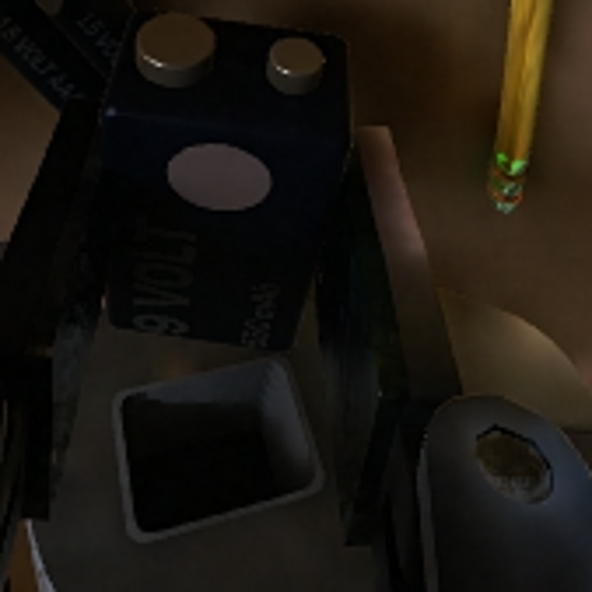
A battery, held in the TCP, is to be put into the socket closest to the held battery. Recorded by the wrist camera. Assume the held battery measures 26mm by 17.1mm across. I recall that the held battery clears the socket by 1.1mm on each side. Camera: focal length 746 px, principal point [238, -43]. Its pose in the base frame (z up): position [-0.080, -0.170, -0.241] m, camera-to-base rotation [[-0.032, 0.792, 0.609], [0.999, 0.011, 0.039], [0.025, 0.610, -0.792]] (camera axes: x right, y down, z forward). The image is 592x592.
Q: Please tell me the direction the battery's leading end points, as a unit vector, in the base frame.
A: [1.00, -0.06, 0.00]
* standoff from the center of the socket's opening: 29.6 mm
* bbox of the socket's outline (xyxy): [118, 359, 319, 537]

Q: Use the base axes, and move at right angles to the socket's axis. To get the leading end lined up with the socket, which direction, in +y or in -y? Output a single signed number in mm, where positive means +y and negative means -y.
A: 4.1
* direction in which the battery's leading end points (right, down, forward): [-0.09, 0.79, 0.60]

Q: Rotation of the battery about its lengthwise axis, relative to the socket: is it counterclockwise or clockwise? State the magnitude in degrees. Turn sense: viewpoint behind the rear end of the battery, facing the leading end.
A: 21° clockwise

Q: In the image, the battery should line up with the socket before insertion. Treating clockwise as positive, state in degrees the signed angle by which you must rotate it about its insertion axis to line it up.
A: -21°
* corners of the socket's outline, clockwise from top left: [118, 397], [281, 359], [319, 485], [137, 537]
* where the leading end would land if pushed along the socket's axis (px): [191, 379]
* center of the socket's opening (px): [216, 440]

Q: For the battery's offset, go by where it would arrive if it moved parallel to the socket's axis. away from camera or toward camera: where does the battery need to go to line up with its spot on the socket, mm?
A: toward camera, 8.1 mm

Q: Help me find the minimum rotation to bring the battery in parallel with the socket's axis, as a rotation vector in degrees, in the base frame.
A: [0, 0, -1]

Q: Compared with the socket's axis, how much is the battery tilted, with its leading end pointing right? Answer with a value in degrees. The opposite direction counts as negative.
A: 1

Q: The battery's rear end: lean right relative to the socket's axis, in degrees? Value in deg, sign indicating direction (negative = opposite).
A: -1
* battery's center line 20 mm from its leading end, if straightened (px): [219, 204]
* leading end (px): [206, 286]

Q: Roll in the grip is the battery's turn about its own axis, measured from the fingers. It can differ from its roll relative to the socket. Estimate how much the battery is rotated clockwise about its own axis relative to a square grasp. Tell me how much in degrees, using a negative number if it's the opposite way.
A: 4
